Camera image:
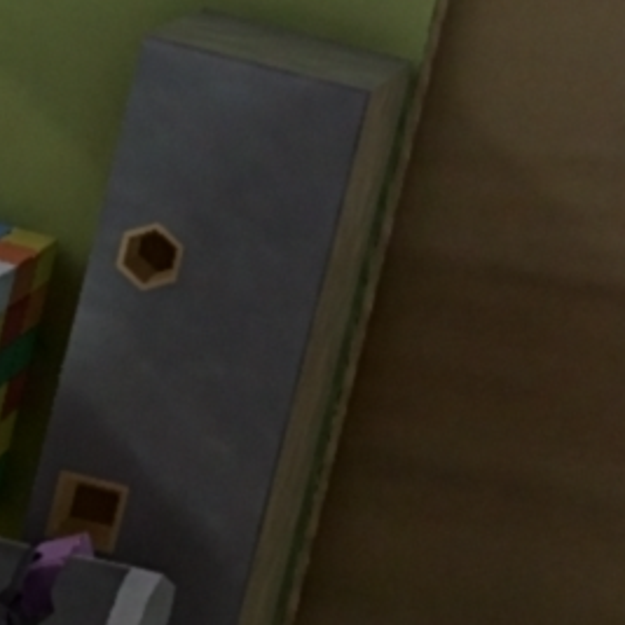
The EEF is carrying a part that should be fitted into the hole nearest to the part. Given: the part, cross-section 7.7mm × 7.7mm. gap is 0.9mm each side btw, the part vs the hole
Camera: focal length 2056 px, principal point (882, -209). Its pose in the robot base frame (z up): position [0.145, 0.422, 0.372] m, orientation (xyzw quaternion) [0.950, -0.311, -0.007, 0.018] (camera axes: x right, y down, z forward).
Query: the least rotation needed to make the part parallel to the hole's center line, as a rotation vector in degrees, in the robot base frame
[-1, 0, 0]

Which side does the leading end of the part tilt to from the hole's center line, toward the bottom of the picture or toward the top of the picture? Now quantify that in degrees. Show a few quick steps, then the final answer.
Leading end at (70, 560)
10 mm back along its center line: (45, 587)
If it were straight, that would be at (45, 586)
The difference has a component of 0.8 px toward the bottom of the picture
At about 6.35 px/mm, that's 0.8 / 6.35 = 0.1 mm
Its back end leans asin(0.1 / 10) = 1° that way, so its leading end points toward the top of the picture
So: up, 1°

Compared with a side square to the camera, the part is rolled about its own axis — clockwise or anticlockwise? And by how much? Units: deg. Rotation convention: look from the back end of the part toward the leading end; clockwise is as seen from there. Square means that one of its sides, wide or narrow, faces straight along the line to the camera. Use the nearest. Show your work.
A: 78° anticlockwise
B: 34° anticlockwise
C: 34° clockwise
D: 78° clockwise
Across its leading end, its midline runs from (64, 537) to (77, 583)
Square to the camera, that would run from (52, 544) to (88, 576)
So it's rolled about 34° clockwise
So: C

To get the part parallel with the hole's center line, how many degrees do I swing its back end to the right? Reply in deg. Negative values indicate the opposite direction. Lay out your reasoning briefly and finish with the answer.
Leading end at (70, 560)
10 mm back along its center line: (45, 587)
If it were straight, that would be at (45, 586)
The difference has a component of 0.8 px to the right
At about 6.45 px/mm, that's 0.8 / 6.45 = 0.1 mm
Its back end leans asin(0.1 / 10) = 1° that way, so its leading end points to the left
So: -1

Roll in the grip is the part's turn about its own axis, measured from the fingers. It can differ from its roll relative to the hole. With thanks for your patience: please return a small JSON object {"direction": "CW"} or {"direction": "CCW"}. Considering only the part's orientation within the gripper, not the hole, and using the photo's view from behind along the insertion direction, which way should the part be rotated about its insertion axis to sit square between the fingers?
{"direction": "CW"}

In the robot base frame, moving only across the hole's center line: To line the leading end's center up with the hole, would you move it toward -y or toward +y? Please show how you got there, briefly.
Move to the right ≈ -2.7 mm, along [0.81, -0.59, 0.00]
Move toward the bottom of the picture ≈ -2.5 mm, along [-0.59, -0.81, 0.00]
y: -2.7 × -0.59 + -2.5 × -0.81 = 3.6 mm
So: +y

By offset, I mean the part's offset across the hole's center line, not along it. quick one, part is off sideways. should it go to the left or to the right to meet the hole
to the left

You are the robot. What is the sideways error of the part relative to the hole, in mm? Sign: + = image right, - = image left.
+2.7 mm

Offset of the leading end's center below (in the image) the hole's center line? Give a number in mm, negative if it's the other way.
+2.5

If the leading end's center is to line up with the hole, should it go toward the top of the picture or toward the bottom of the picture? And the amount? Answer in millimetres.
up, 2.5 mm

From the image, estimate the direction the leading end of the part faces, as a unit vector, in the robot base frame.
[0.00, 0.02, -1.00]

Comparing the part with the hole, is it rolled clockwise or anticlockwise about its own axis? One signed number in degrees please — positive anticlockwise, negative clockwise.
+28

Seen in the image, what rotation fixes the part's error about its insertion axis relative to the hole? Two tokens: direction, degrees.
clockwise 28
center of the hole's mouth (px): (86, 511)
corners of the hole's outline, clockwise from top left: (65, 477), (121, 491), (107, 545), (52, 531)
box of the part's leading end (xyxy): [41, 531, 100, 588]
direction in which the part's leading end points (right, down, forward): [-0.01, -0.05, 1.00]
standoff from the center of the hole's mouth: 13.7 mm
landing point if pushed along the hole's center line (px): (103, 526)
